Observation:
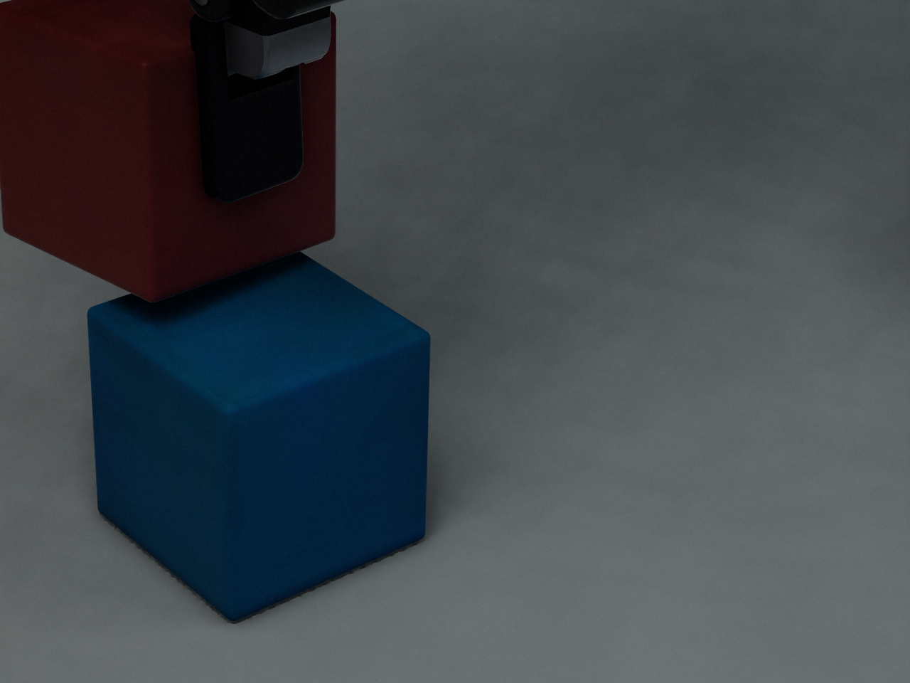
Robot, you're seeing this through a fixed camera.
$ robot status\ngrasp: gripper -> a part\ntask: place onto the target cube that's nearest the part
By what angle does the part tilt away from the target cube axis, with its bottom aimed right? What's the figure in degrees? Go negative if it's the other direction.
-0.2

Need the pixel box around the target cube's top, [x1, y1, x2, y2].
[82, 238, 434, 410]

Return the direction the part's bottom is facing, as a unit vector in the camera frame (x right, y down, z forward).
[-0.02, 0.91, 0.42]

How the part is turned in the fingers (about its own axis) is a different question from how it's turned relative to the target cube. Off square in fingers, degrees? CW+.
-2.3°

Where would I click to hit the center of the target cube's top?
x=257, y=318

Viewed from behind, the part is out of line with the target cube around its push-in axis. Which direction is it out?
Counterclockwise

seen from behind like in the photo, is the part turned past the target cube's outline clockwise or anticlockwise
anticlockwise

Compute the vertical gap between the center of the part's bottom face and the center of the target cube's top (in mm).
3.8 mm

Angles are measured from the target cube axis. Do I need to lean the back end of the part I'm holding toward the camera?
Yes.

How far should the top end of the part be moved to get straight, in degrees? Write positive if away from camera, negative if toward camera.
-4.6°

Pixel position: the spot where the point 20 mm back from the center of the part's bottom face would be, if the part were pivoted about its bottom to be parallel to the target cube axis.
x=166, y=149

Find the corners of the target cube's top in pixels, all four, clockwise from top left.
x=82, y=305, x=285, y=238, x=434, y=331, x=226, y=410

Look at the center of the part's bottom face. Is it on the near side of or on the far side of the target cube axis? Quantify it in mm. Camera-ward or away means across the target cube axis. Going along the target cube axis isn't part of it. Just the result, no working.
far side, 28.5 mm

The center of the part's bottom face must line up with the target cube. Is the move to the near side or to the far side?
near side

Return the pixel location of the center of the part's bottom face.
x=169, y=237
